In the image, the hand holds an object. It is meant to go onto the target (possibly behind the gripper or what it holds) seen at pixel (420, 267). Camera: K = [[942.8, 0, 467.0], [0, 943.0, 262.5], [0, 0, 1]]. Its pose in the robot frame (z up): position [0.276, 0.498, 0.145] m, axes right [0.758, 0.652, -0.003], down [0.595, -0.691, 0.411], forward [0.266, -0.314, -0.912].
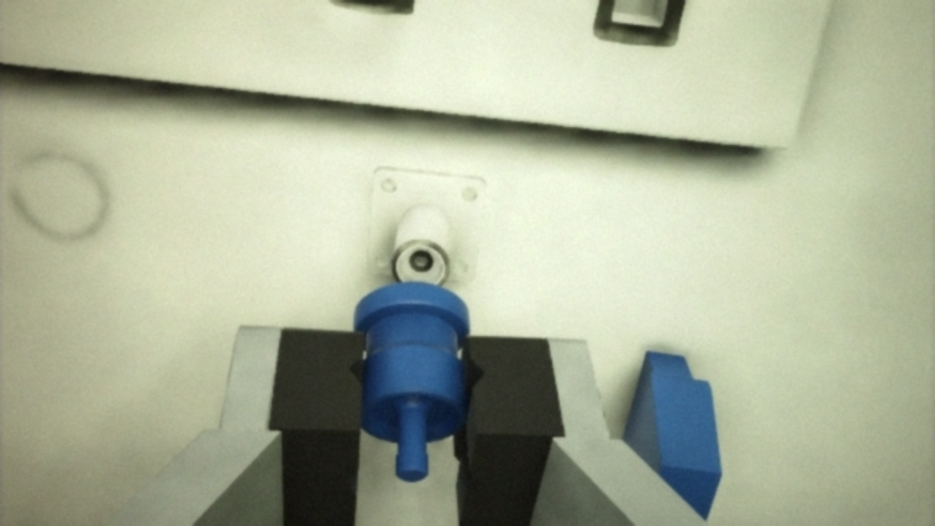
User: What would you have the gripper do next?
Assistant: Swing the object's tail end 6 degrees left and 27 degrees toward the camera, pivoting on its leading end. Then slide it straight on.
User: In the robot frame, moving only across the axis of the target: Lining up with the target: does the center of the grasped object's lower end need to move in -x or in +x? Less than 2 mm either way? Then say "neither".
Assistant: neither
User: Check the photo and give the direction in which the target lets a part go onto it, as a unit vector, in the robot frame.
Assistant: [0.00, 0.00, -1.00]
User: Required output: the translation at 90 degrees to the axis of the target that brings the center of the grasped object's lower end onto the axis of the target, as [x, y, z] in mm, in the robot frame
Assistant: [0.3, 0.3, 0.0]
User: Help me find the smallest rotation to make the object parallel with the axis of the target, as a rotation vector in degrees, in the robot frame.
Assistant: [-19, -20, 0]
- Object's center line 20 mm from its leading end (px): (411, 456)
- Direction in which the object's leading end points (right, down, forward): [-0.04, -0.79, 0.61]
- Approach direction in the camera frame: [0.00, -0.41, 0.91]
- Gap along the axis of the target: 14.1 mm
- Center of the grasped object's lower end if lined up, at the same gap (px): (415, 313)
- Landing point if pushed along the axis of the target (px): (417, 267)
